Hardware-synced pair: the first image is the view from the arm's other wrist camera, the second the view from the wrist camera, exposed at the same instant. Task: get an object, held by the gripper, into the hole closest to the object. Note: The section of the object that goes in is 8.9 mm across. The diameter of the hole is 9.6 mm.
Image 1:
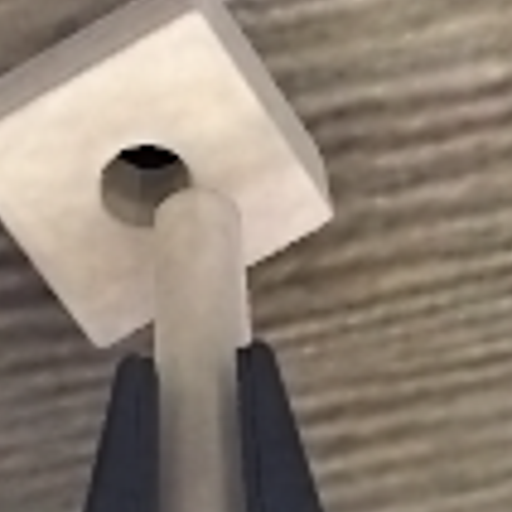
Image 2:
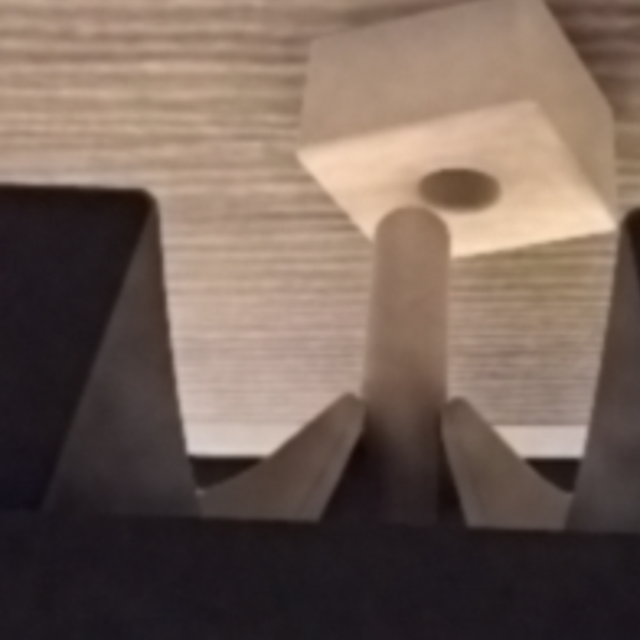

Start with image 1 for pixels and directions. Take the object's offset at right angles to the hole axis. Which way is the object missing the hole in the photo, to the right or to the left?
It's missing it to the right.
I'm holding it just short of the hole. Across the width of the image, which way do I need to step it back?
To the left.
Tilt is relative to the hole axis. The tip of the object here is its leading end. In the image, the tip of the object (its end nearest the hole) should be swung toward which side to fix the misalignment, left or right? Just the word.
right
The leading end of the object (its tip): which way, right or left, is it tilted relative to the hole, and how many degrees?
Left, 2°
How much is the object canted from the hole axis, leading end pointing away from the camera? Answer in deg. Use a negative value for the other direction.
-18
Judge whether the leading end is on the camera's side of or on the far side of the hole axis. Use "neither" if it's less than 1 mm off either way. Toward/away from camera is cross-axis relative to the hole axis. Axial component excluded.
neither
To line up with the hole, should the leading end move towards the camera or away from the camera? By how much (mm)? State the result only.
Towards, 0.1 mm
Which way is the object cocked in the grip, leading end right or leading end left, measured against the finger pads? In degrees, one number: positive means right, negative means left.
0
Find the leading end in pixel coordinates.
(197, 215)
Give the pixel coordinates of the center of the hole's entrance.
(146, 189)
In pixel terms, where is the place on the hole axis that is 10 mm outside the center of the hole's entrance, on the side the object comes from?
(143, 236)
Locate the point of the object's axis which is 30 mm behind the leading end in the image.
(209, 477)
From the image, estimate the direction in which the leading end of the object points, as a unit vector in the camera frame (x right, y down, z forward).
[-0.07, -0.60, 0.79]
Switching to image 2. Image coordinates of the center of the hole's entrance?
(459, 193)
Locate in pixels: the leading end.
(412, 234)
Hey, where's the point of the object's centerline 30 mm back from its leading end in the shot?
(396, 501)
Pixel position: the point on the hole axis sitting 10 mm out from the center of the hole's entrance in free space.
(456, 284)
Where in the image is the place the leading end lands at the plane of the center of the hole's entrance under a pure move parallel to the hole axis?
(415, 187)
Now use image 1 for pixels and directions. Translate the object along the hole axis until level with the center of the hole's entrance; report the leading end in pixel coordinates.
(197, 191)
